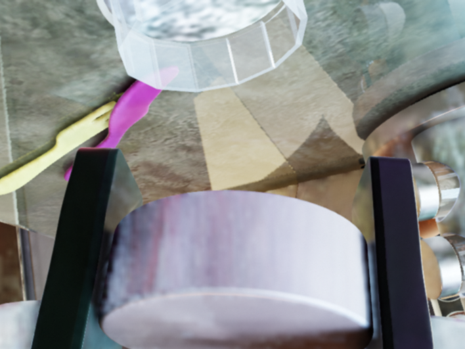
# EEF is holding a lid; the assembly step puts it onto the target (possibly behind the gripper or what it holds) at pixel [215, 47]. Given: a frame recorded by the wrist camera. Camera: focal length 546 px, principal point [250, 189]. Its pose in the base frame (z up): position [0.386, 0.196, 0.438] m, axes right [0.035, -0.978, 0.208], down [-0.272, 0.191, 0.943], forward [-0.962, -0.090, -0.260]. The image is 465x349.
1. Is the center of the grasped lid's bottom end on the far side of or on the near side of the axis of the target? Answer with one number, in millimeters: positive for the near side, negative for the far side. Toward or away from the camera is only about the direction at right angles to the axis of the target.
2.2
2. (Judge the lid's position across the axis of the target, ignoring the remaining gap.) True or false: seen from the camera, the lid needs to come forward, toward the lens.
False
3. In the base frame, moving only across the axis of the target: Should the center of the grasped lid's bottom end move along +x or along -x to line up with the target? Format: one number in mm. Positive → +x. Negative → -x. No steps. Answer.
-2.0
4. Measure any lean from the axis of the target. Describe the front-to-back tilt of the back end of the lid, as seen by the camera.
Leaning toward the camera
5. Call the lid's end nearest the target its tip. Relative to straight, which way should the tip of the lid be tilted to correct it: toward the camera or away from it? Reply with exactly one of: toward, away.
toward
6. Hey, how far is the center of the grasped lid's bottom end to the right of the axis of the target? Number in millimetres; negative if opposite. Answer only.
-3.3
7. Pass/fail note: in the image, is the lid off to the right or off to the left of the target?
Off to the left
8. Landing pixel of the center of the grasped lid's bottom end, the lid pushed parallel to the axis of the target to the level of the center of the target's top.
[197, 44]
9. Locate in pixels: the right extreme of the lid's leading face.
[367, 252]
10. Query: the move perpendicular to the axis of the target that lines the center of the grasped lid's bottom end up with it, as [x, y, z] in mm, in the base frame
[-2.0, -3.4, 0.0]
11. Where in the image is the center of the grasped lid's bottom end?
[240, 252]
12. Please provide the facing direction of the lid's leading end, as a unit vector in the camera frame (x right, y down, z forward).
[0.04, -0.86, 0.50]
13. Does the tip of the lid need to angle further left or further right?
Further left
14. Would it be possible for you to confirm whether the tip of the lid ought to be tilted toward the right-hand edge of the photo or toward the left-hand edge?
It ought to be tilted toward the left-hand edge.
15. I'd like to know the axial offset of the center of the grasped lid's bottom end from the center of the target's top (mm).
40.7 mm
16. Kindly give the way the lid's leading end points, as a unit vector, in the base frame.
[-0.25, -0.25, -0.94]
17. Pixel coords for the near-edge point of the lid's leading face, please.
[234, 189]
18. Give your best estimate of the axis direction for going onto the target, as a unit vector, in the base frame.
[0.00, 0.00, -1.00]
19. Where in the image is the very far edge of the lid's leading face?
[244, 294]
